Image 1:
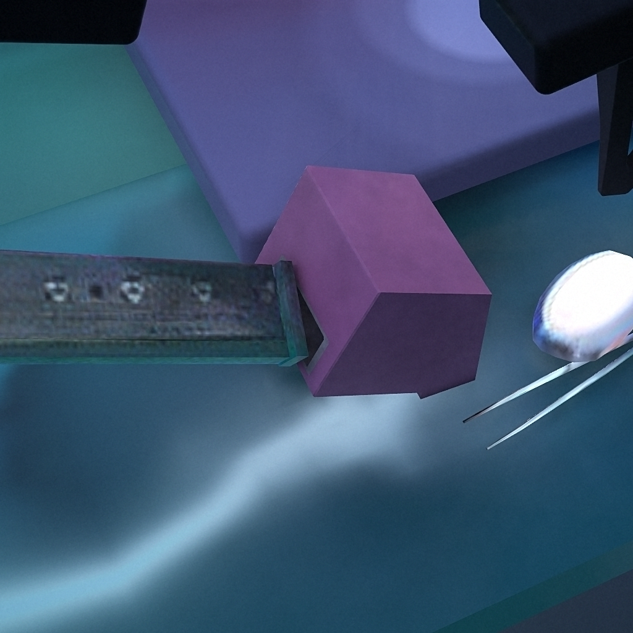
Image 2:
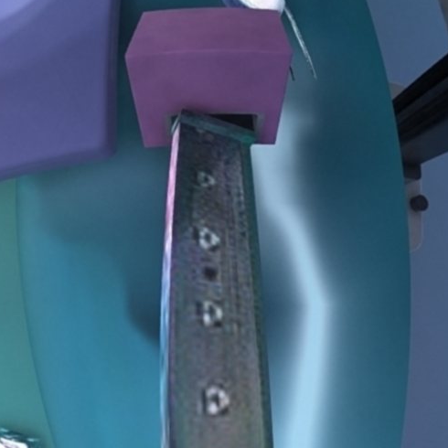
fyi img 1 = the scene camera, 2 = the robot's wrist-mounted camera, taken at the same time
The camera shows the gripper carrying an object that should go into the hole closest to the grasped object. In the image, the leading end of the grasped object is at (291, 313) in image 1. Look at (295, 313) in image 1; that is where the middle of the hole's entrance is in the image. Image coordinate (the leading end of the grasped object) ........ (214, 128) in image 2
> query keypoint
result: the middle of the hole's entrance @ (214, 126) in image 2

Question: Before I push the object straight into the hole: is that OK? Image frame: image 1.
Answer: Not yet. Roll the object 24 deg counterclockwise, as seen from its tail end. Then guide it straight in.
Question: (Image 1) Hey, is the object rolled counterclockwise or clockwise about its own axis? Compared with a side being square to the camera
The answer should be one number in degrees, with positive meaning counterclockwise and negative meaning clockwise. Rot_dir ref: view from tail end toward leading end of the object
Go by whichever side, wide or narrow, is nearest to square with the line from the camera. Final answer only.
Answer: 20
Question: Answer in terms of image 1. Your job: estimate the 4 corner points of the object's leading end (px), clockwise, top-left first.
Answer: (273, 272), (292, 260), (309, 355), (290, 366)
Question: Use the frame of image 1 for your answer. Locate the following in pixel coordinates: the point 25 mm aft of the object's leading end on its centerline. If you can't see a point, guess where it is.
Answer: (237, 311)
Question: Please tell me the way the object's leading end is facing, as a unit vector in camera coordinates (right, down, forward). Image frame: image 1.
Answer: [0.81, 0.02, 0.58]
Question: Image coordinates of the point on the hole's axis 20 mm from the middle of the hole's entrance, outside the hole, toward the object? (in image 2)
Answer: (214, 153)
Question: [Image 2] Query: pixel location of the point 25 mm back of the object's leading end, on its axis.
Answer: (214, 162)
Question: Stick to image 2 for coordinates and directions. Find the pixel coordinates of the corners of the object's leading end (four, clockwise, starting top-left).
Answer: (182, 106), (256, 131), (243, 149), (172, 127)
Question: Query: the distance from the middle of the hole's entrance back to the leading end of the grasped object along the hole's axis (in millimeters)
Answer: 2.1 mm
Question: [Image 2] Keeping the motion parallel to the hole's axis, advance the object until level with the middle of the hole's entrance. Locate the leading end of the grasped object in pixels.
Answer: (214, 126)
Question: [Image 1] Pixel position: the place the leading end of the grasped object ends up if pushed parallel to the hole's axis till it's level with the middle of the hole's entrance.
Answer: (295, 313)
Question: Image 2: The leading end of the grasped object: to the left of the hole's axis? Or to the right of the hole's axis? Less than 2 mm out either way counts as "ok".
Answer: ok
